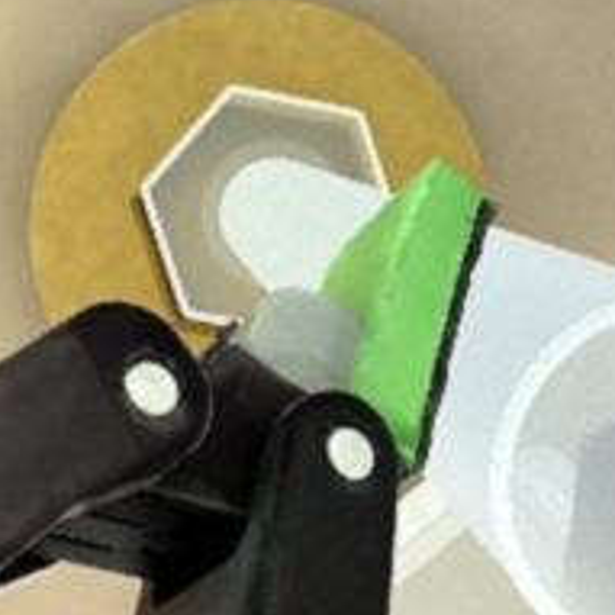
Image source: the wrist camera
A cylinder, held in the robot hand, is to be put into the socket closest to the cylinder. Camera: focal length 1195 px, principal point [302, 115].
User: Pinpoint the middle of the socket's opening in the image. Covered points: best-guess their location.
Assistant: [262, 226]
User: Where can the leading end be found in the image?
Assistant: [272, 212]
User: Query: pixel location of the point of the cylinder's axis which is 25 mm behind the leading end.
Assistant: [285, 221]
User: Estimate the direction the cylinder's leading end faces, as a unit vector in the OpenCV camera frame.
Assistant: [-0.17, -0.02, 0.99]
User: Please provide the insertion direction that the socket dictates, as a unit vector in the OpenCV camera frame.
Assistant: [-0.04, 0.05, 1.00]
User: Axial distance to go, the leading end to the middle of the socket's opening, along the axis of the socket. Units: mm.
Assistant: Unclear from nearly end-on: roughly 0 to 33 mm. A look from the side would settle it.
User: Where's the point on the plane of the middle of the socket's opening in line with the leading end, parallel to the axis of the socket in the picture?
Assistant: [272, 211]
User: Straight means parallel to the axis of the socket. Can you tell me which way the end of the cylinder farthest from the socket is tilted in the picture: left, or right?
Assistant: Right
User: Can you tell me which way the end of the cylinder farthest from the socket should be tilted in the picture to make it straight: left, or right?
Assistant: Left
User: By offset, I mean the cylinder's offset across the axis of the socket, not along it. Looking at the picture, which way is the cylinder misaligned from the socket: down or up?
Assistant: Up
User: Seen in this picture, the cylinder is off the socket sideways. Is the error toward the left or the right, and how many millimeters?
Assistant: Toward the right, 3.0 mm
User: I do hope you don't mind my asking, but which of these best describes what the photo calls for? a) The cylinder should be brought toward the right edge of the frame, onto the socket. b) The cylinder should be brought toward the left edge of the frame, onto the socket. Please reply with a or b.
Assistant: b
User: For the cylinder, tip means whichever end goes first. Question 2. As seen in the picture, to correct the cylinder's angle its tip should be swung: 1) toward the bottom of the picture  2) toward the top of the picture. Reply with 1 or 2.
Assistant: 1
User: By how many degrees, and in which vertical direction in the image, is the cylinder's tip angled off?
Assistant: 4° up
